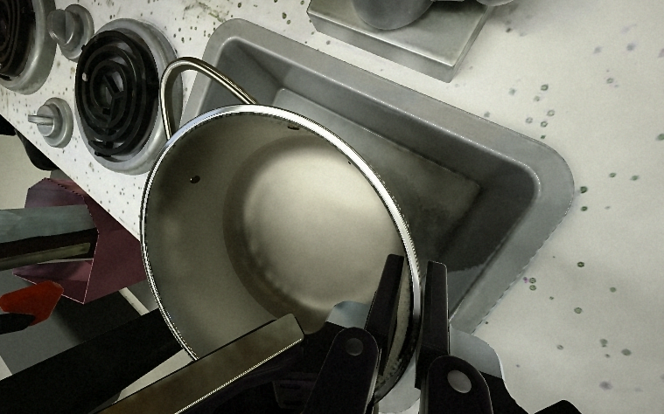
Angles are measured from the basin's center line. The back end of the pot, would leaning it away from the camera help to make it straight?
No
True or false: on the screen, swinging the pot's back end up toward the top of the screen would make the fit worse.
False
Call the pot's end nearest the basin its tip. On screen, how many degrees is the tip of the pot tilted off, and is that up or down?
6°, up
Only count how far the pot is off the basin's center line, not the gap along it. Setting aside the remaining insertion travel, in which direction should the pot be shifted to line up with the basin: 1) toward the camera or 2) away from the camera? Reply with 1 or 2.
2
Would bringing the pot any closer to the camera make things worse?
Yes
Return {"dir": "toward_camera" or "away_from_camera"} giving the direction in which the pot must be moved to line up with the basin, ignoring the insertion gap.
{"dir": "away_from_camera"}
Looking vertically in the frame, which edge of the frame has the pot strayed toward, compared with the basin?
The bottom edge
